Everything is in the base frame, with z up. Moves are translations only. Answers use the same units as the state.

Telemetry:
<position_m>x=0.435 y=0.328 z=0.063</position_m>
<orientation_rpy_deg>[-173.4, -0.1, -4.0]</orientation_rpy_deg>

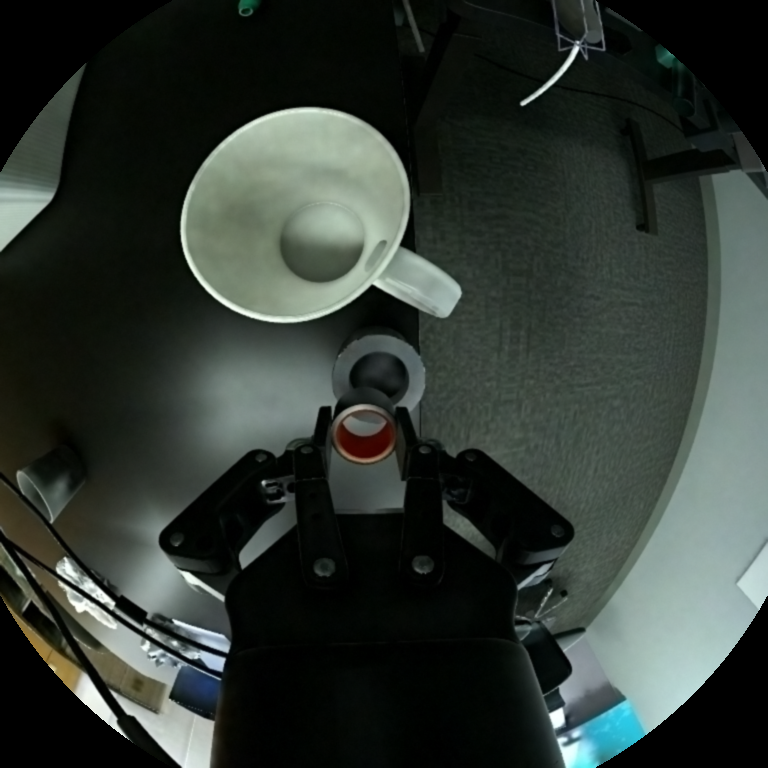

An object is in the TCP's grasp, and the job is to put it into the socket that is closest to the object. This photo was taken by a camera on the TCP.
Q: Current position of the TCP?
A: x=0.435 y=0.328 z=0.063
